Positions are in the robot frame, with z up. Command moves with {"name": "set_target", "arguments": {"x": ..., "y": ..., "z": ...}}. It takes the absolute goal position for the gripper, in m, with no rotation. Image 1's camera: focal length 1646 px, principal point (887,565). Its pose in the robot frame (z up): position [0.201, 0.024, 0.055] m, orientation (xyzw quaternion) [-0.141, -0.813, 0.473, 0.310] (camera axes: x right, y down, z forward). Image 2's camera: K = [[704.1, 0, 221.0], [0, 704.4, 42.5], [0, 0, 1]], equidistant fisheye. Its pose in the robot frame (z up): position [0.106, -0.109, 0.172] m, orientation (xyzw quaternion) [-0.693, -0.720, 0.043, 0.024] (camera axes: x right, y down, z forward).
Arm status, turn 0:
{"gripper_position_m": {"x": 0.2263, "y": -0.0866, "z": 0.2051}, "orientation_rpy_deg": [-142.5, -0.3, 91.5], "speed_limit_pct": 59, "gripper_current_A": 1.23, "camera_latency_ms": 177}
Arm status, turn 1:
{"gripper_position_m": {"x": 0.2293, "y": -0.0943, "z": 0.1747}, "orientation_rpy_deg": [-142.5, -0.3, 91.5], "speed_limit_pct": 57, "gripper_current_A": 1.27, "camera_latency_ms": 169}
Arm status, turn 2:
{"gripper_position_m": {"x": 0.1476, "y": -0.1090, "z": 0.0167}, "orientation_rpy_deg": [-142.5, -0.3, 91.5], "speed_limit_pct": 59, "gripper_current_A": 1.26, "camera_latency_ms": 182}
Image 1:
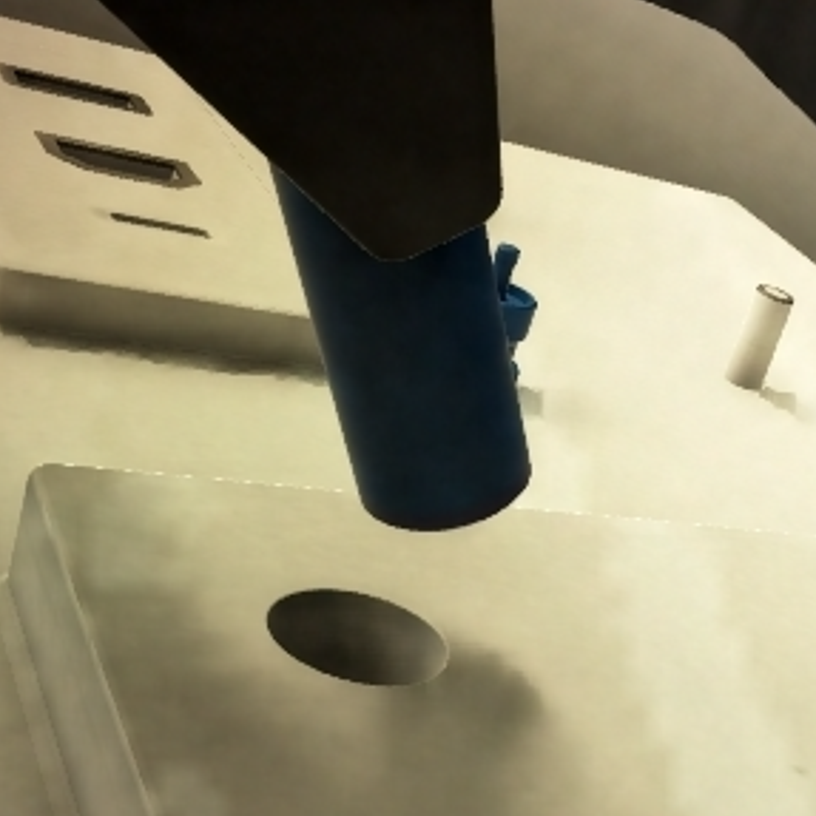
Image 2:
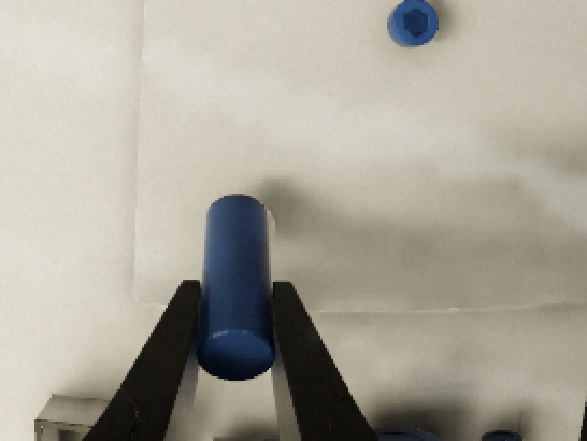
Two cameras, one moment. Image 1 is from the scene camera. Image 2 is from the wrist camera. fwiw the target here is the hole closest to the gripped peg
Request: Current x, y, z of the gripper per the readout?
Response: {"x": 0.1476, "y": -0.1090, "z": 0.0167}

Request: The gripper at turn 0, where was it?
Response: {"x": 0.2263, "y": -0.0866, "z": 0.2051}

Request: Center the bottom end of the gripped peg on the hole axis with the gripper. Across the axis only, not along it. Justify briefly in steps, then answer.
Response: Now at {"x": 0.1476, "y": -0.1090, "z": 0.0167}
Move by {"x": 0.0051, "y": 0.0024, "z": 0.0000}
x: 0.1476 + 0.0051 = 0.1527
y: -0.1090 + 0.0024 = -0.1066
z: 0.0167 + 0.0000 = 0.0167
So: {"name": "set_target", "arguments": {"x": 0.1527, "y": -0.1066, "z": 0.0167}}

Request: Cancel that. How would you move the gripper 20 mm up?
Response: {"name": "set_target", "arguments": {"x": 0.1476, "y": -0.1090, "z": 0.0367}}
